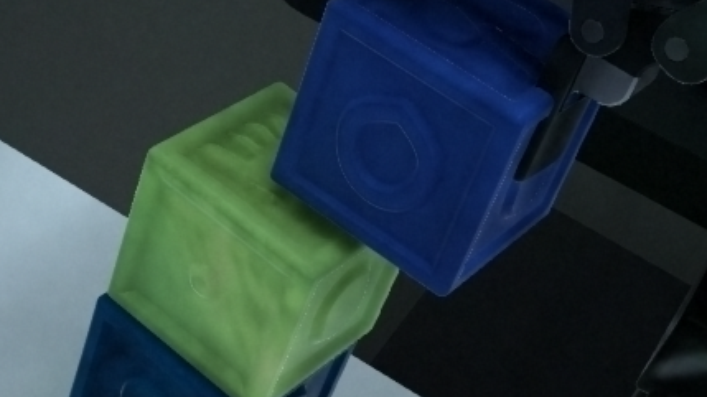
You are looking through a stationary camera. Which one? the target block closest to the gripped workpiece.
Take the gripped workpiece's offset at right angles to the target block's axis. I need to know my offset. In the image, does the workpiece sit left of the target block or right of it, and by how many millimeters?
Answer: Right of it, 29.4 mm
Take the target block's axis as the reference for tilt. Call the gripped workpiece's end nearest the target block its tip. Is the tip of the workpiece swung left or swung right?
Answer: It's swung right.
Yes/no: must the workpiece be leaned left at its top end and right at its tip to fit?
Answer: no
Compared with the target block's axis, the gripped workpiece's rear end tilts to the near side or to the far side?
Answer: Far side
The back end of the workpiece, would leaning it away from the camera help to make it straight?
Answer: No
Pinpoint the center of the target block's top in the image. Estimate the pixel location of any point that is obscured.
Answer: (295, 168)
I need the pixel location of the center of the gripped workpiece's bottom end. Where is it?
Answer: (409, 198)
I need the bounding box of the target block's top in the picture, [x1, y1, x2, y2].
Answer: [148, 75, 436, 275]
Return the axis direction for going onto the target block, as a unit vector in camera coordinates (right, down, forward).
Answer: [-0.25, 0.72, 0.65]
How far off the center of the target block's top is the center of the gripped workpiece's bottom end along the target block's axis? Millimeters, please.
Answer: 3.4 mm
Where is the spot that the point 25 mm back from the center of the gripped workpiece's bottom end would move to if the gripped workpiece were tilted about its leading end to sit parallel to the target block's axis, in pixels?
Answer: (443, 123)
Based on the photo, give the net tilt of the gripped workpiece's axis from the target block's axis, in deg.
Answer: 3
